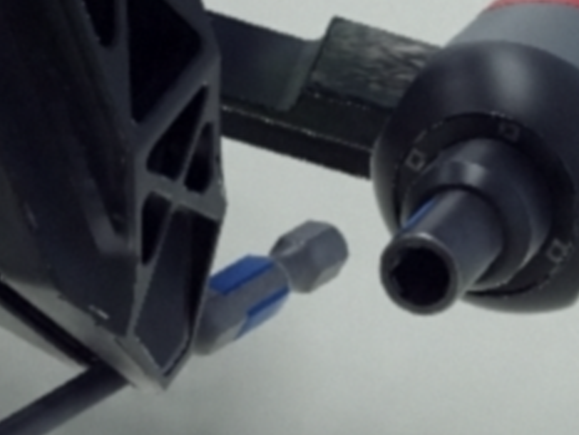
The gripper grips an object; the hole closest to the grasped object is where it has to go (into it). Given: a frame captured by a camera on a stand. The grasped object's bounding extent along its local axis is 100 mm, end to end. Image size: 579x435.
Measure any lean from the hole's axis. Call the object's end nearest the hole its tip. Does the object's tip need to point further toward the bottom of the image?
Yes

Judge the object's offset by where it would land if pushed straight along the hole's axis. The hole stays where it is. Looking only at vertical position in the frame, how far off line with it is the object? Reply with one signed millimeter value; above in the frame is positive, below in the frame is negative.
+5.7 mm

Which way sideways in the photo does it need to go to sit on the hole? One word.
right

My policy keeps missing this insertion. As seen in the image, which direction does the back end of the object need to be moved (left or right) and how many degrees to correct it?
Right, 13 degrees

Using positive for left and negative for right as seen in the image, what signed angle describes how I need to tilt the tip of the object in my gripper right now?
13°

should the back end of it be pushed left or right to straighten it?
right
